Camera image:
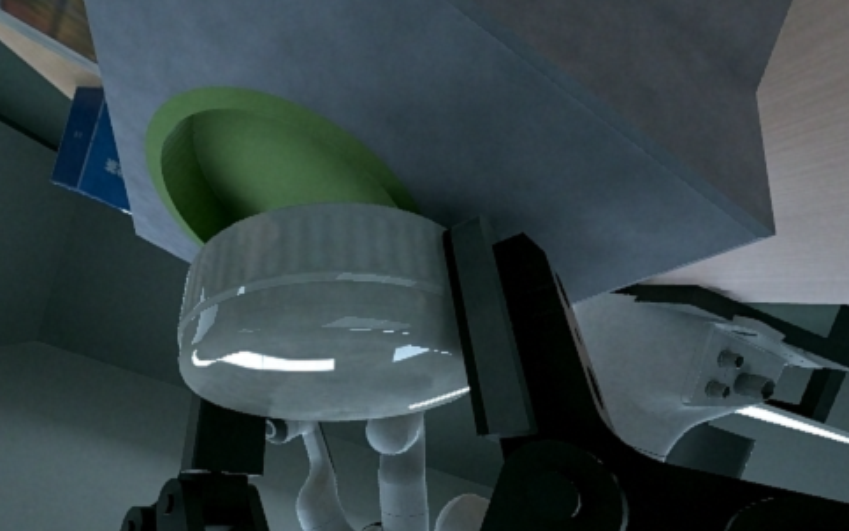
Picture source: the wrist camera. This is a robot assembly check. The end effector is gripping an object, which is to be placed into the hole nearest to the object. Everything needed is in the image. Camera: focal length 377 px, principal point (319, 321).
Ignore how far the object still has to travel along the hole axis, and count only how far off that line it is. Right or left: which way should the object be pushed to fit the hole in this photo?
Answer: It should be pushed to the left.
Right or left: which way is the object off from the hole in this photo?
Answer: It's off to the right.
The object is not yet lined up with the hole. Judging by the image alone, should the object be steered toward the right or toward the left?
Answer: Toward the left
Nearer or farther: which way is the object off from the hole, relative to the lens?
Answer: Nearer
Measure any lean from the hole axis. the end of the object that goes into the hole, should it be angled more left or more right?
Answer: right
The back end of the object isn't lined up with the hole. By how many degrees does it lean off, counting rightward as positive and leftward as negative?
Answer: +21°
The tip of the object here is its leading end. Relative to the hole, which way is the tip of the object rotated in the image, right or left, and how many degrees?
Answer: Left, 21 degrees
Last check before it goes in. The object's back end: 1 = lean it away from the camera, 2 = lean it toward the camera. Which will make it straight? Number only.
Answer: 1
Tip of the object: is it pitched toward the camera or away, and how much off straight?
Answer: Away, 8°
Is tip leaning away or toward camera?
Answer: away
